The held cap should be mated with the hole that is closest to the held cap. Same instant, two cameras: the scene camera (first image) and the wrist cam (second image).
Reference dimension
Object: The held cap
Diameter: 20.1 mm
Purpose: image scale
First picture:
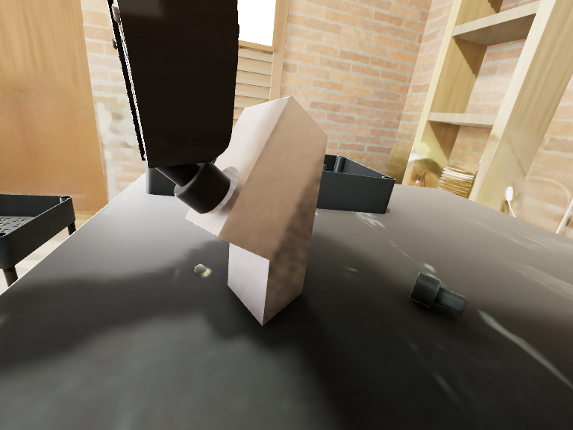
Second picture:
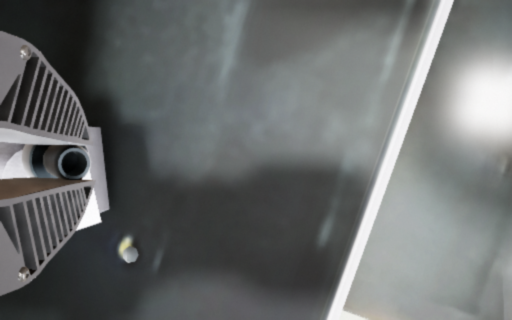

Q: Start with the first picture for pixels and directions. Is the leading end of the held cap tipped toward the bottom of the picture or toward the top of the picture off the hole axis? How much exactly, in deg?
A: Down, 9 degrees

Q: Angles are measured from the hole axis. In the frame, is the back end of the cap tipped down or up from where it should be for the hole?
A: up

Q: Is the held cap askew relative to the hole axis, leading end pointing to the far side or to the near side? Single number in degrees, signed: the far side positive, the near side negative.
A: -3

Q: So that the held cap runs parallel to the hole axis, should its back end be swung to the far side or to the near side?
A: Near side

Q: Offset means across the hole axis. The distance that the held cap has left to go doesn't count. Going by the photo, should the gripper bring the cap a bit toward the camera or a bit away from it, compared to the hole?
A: A bit away from the camera, 8 mm.
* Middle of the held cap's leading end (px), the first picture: (215, 196)
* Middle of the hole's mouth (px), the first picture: (220, 189)
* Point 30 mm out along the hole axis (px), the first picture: (160, 153)
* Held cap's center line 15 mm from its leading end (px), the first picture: (187, 174)
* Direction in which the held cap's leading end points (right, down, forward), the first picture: [0.59, 0.56, 0.58]
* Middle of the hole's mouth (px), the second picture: (38, 180)
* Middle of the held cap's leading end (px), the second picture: (51, 157)
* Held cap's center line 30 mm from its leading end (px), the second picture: (73, 163)
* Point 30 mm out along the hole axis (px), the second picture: (73, 183)
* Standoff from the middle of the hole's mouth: 4 mm
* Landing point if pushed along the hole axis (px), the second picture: (46, 157)
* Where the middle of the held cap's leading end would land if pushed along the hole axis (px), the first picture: (222, 200)

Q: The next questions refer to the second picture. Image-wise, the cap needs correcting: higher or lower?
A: Lower

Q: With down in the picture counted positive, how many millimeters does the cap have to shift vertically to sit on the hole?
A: 9 mm
